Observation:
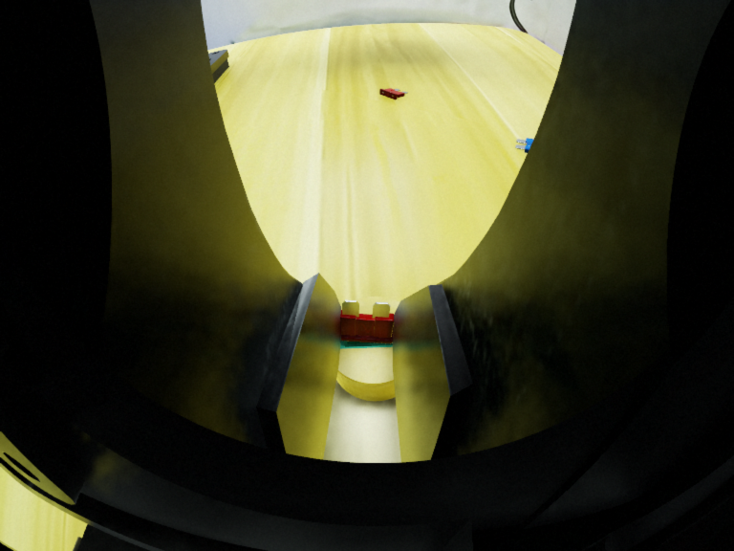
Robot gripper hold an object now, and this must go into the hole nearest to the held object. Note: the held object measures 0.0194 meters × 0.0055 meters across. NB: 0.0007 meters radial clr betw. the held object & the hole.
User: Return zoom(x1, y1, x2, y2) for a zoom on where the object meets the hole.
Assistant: zoom(320, 250, 450, 380)
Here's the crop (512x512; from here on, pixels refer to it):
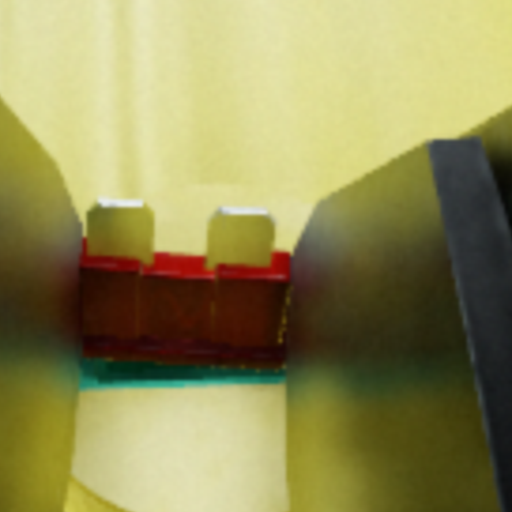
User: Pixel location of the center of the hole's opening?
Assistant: [212, 344]
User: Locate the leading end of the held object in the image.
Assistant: [174, 338]
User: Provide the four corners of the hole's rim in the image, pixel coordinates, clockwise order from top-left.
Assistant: [95, 314], [328, 305], [333, 374], [93, 383]
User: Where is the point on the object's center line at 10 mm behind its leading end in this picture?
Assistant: [177, 275]
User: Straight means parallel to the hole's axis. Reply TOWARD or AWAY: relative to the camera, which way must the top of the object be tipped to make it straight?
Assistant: TOWARD
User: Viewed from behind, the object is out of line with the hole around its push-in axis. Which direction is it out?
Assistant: Clockwise
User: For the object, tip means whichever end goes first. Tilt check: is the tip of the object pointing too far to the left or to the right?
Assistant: left
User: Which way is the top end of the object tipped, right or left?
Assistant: It's tipped right.
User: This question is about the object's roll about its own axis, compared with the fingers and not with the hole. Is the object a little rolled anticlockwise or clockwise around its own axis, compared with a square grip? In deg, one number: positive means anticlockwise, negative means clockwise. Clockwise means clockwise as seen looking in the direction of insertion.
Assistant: -1
